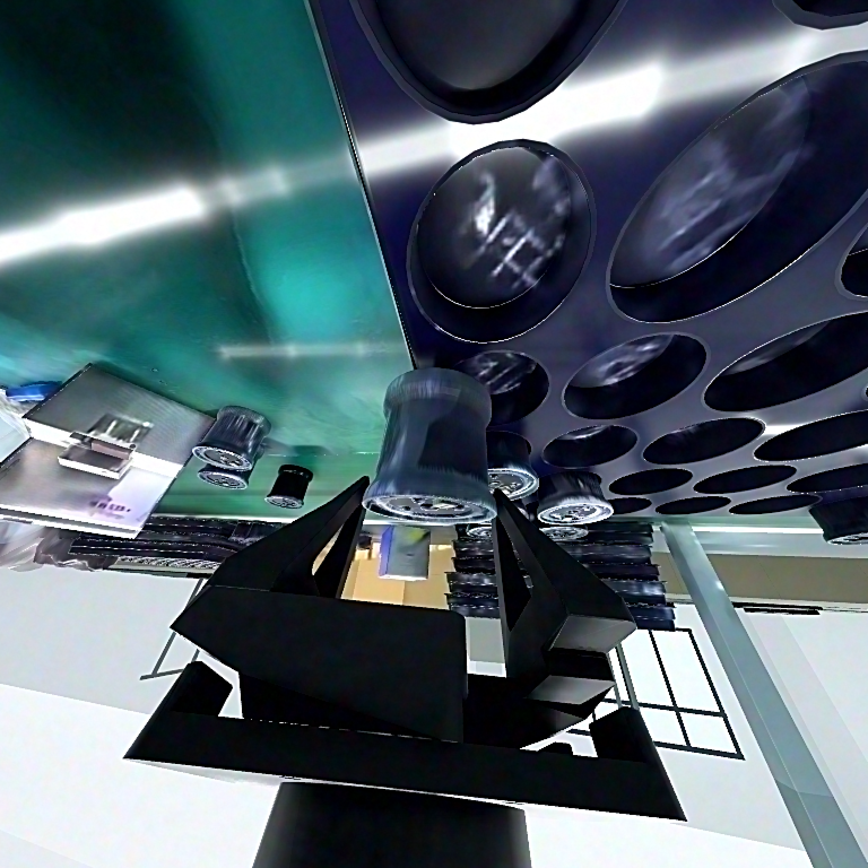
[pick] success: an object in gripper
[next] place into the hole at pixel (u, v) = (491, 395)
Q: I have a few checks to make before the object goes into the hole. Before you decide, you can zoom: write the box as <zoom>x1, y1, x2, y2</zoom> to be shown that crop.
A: <zoom>210, 280, 610, 680</zoom>
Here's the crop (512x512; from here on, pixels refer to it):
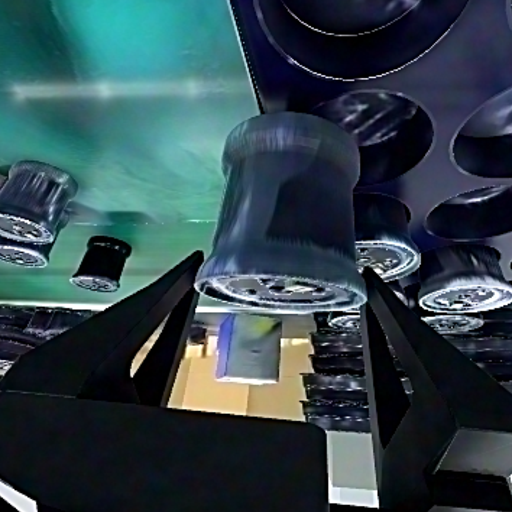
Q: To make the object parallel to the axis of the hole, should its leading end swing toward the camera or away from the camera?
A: Away
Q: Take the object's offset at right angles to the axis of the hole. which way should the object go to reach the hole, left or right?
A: right
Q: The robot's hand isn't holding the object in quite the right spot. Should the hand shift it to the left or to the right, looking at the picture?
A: It should shift it to the right.
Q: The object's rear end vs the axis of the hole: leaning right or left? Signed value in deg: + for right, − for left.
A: -2
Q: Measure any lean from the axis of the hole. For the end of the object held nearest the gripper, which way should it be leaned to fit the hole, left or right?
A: right
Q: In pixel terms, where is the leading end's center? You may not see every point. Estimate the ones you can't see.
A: (291, 157)
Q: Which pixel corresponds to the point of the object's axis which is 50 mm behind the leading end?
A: (284, 247)
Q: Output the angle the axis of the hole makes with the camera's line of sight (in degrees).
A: 47°
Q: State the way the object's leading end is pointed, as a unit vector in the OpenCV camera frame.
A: [0.07, -0.88, 0.47]
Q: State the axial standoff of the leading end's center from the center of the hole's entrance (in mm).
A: 8.3 mm
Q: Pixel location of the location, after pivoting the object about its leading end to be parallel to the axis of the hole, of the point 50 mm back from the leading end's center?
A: (285, 242)
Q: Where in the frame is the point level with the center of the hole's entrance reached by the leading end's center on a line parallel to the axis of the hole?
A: (291, 145)
